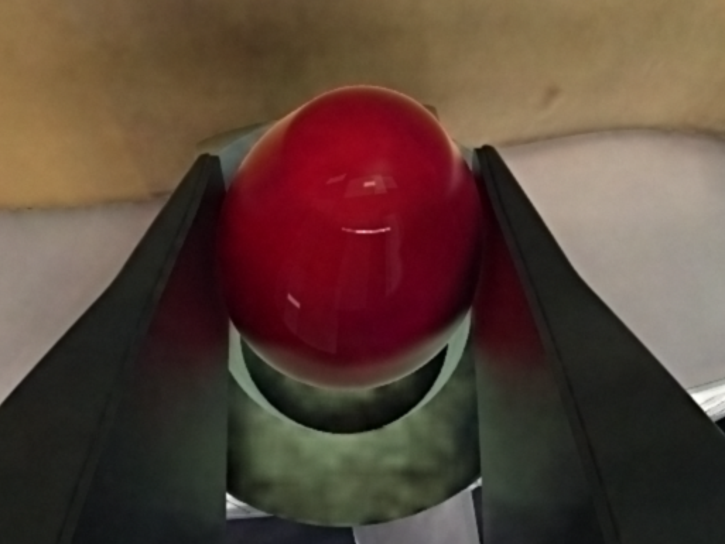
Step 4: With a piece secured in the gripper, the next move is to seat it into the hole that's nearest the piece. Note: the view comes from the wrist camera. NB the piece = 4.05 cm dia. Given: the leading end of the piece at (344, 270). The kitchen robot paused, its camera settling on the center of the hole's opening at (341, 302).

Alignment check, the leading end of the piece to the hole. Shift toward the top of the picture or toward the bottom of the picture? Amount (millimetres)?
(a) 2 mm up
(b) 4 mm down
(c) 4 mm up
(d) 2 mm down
b
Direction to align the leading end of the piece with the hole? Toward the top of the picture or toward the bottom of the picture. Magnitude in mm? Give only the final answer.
down, 4 mm
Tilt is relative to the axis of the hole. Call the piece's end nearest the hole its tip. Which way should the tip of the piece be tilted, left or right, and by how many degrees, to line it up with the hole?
Right, 5 degrees
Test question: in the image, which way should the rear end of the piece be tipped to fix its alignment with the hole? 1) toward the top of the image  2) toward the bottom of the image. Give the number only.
2
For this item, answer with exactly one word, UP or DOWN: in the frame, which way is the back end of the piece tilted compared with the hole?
UP
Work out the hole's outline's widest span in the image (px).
258 px
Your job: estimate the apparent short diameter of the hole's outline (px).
249 px
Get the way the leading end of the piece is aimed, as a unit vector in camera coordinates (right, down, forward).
[-0.08, 0.40, 0.91]
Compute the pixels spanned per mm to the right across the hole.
5.9
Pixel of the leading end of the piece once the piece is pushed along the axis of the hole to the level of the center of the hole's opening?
(345, 278)
